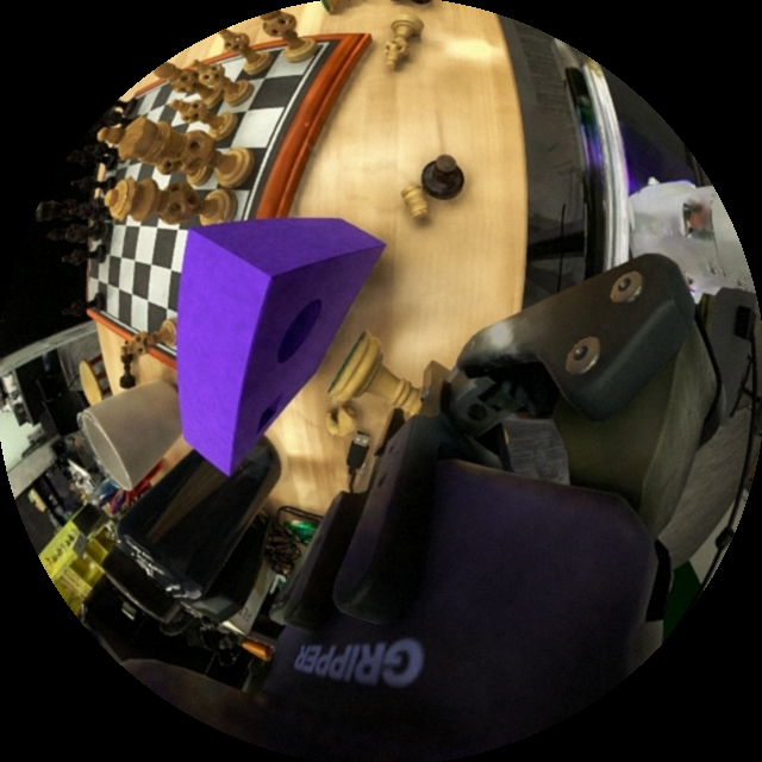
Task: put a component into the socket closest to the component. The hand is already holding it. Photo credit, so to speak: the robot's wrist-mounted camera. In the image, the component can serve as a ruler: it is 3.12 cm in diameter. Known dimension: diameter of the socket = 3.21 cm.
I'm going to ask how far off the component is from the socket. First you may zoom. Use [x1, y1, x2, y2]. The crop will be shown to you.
[210, 230, 460, 480]
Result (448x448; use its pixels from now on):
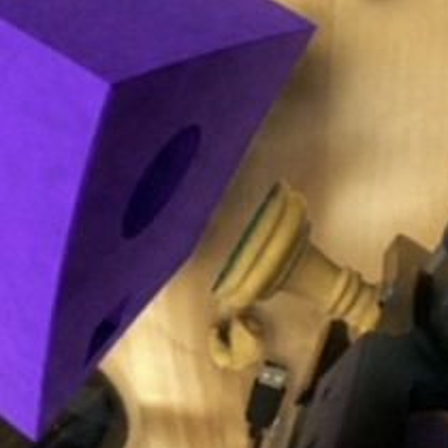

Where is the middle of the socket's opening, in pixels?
(162, 182)

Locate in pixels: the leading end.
(243, 235)

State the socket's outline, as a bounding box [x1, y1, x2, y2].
[120, 123, 201, 239]

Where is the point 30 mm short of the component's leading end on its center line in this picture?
(351, 300)

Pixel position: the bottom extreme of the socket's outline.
(125, 239)

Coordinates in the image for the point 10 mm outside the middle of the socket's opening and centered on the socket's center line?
(196, 205)

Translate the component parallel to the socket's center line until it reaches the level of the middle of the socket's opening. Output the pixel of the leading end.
(162, 182)

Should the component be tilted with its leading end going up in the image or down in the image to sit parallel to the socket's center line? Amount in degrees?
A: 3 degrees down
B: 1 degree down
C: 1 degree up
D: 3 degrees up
D

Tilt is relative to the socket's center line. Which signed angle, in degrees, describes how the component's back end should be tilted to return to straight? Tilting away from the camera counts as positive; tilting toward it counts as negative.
-5°
